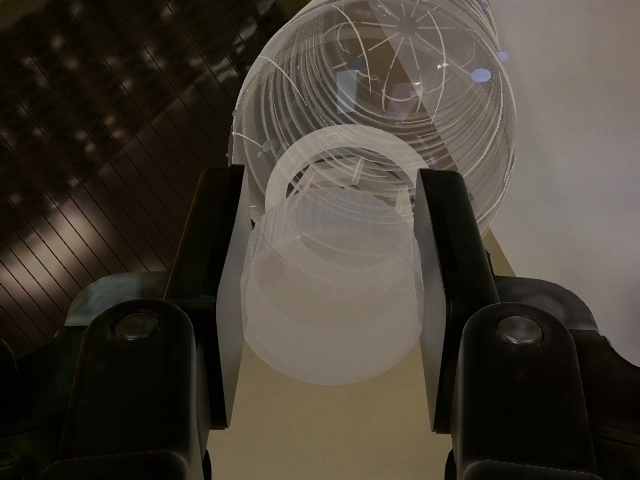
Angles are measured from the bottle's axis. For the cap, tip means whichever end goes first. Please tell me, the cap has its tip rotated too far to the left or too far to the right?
Too far to the left.

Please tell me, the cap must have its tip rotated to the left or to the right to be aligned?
To the right.

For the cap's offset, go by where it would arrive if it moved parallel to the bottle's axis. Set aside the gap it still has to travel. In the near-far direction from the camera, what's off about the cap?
It's too far from the camera.

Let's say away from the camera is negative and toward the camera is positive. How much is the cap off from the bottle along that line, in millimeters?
-3.0 mm

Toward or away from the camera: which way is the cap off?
Away from the camera
